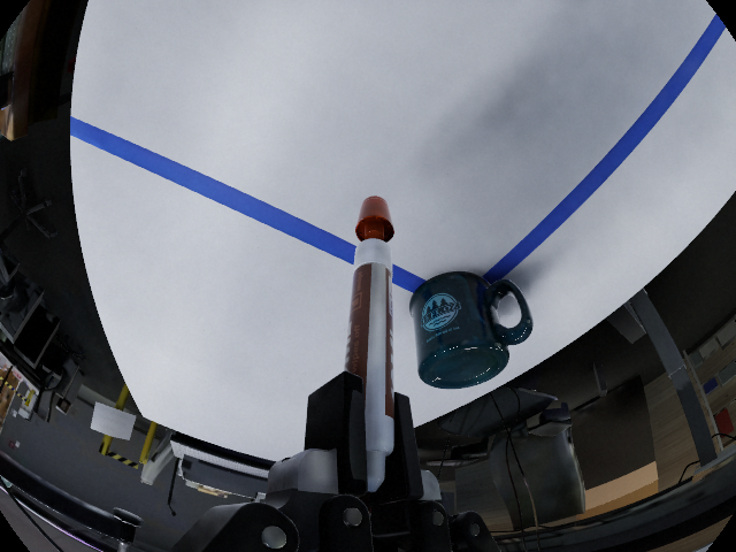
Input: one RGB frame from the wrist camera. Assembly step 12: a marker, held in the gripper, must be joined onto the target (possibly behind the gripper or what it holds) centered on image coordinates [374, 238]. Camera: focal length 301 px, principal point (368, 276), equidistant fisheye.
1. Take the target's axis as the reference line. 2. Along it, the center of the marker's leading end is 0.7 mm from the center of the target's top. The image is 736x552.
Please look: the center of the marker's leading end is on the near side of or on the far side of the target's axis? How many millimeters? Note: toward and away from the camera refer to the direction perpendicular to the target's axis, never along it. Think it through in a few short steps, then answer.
Leading end at (373, 252), target at (374, 238)
Gap along the axis ≈ 0.7 mm
Pushed straight on, it lands at (373, 251)
Its miss has a component of 13.5 px to the far side
Scale that way ≈ 1.65 px/mm
Offset = 13.5 / 1.65 = 8.2 mm
=> Far side, 8.2 mm
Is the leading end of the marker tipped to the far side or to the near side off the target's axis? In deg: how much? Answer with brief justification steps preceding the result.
If it were straight, the marker would be seen about 39° from end-on
It's seen about 40° from end-on
Its tail end leans 40 - 39 = 1° to the far side, so its leading end points to the near side
=> Near side, 1°
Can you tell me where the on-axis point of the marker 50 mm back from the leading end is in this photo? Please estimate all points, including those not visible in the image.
(370, 340)
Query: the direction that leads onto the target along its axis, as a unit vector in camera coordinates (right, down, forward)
[0.03, -0.69, 0.72]
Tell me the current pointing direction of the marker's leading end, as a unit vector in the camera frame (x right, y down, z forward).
[0.04, -0.70, 0.71]
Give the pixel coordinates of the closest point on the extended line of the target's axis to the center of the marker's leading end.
(374, 239)
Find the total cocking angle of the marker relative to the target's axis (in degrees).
1°
